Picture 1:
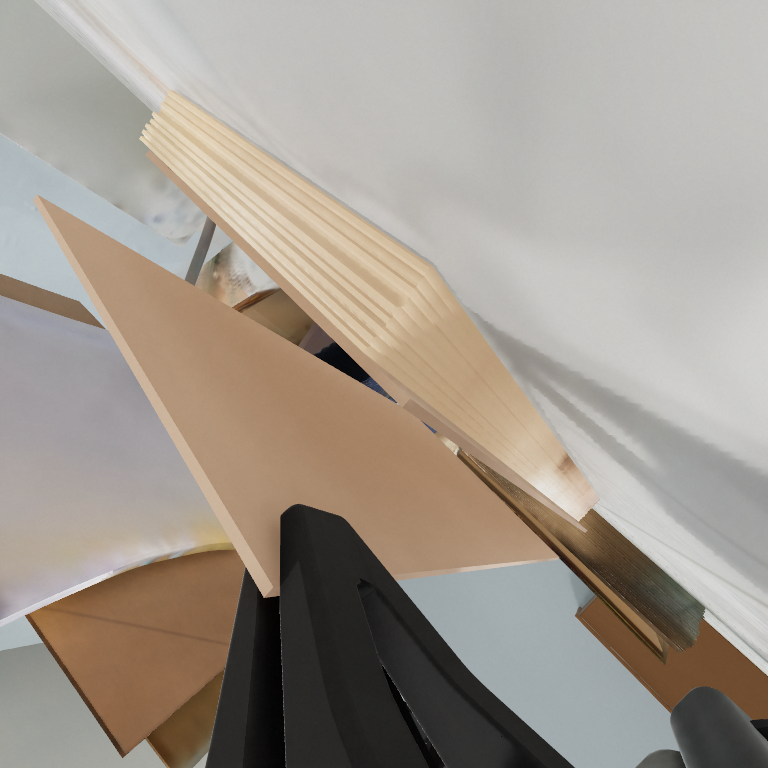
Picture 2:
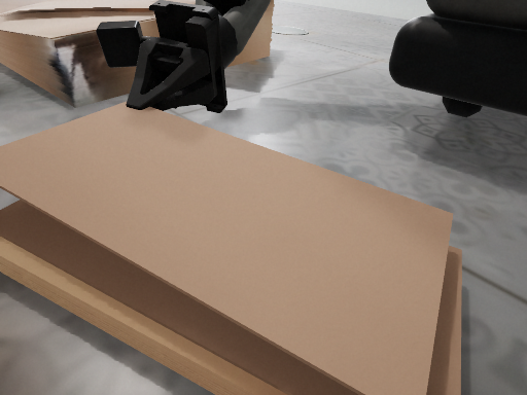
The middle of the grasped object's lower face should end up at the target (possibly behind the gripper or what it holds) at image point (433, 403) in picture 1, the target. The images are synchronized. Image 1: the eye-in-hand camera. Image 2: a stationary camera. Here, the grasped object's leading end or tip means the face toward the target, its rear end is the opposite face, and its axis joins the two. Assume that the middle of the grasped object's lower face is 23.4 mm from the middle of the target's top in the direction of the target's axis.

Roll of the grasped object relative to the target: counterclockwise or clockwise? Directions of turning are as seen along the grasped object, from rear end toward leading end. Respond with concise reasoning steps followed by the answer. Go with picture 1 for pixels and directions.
Across its leading end, its midline runs from (307, 352) to (507, 563)
Matched to the target, that would run from (311, 353) to (505, 563)
So it's rolled about 2° clockwise
Final answer: clockwise
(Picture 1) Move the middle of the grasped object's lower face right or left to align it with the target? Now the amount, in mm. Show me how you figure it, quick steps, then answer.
Leading end at (391, 440), target at (433, 403)
Gap along the axis ≈ 23.4 mm
Pushed straight on, it lands at (428, 400)
Its miss has a component of 6.3 px left
Scale that way ≈ 2.27 px/mm
Offset = 6.3 / 2.27 = 2.8 mm
Final answer: 2.8 mm right
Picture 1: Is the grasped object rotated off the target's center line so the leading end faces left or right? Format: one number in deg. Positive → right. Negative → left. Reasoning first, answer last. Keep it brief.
Leading end at (391, 440)
10 mm back along its center line: (376, 457)
If it were straight, that would be at (376, 457)
The difference has a component of 0.2 px right
At about 2.33 px/mm, that's 0.2 / 2.33 = 0.1 mm
Its rear end leans asin(0.1 / 10) = 1° that way, so its leading end points left
Final answer: -1
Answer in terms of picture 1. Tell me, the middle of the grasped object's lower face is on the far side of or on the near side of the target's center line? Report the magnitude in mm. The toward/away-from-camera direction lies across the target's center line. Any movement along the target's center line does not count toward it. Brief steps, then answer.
Picture 1: leading end at (391, 440), target at (433, 403)
Picture 2: leading end at (208, 190), target at (226, 235)
Let g be the gap along the axis, d the offset away from picture 1's camera, and s the offset to the right in picture 1
s ≈ -2.8 mm
In picture 1 it looks 23.9 mm out along the axis: 1.0 g - 0.03 d = 23.9
In picture 2 it looks 26.5 mm out along the axis: 0.76 g - 0.56 d + 0.33 s = 26.5
Solving: g = 23.4 mm, d = -17.2 mm
Final answer: 17.2 mm to the near side
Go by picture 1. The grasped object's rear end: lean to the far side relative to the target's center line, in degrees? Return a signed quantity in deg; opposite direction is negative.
1
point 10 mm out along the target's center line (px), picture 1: (419, 419)
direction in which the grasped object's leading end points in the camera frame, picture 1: [0.65, -0.75, -0.09]
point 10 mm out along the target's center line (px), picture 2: (227, 222)
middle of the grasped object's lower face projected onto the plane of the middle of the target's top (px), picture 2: (209, 221)
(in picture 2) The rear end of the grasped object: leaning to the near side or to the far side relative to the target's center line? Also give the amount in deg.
1° to the near side
